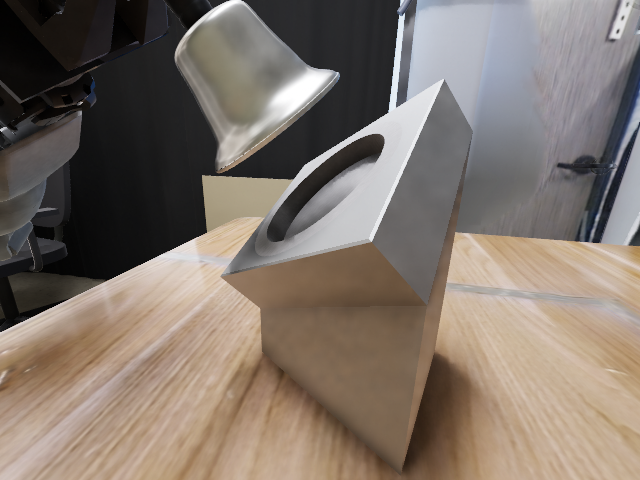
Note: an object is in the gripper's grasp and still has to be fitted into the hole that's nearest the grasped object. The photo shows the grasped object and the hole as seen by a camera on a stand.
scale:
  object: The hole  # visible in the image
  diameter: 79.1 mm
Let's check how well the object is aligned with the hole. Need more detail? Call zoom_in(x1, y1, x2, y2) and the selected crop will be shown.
zoom_in(150, 0, 500, 350)
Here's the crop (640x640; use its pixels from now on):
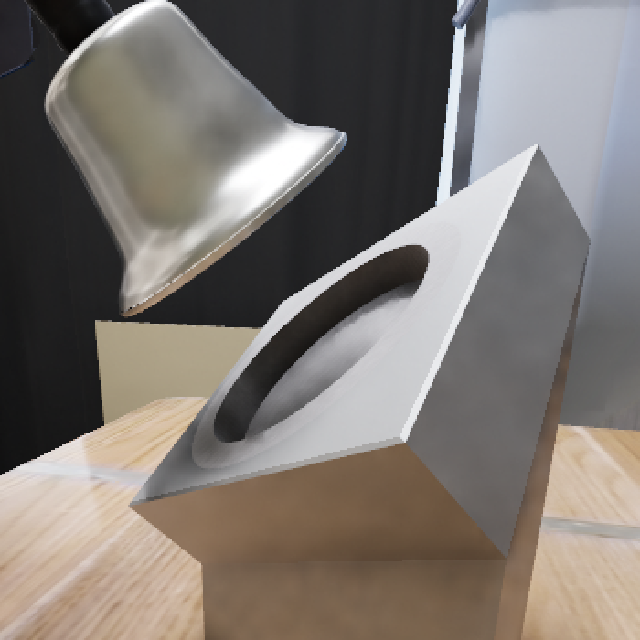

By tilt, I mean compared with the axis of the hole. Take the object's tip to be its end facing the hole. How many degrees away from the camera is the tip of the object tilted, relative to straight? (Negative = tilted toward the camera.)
3°

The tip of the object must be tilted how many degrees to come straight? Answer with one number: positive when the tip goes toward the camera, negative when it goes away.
+3°

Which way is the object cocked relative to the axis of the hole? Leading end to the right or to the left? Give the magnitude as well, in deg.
left, 5°

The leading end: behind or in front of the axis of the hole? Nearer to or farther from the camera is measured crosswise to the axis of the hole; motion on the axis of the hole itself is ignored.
behind
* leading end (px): [231, 229]
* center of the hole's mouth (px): [312, 339]
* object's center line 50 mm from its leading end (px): [99, 47]
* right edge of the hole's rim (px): [417, 244]
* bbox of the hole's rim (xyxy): [213, 244, 428, 442]
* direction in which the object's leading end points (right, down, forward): [0.56, 0.69, 0.45]
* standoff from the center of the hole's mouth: 36.4 mm
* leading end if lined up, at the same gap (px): [223, 238]
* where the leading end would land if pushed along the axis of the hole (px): [314, 325]
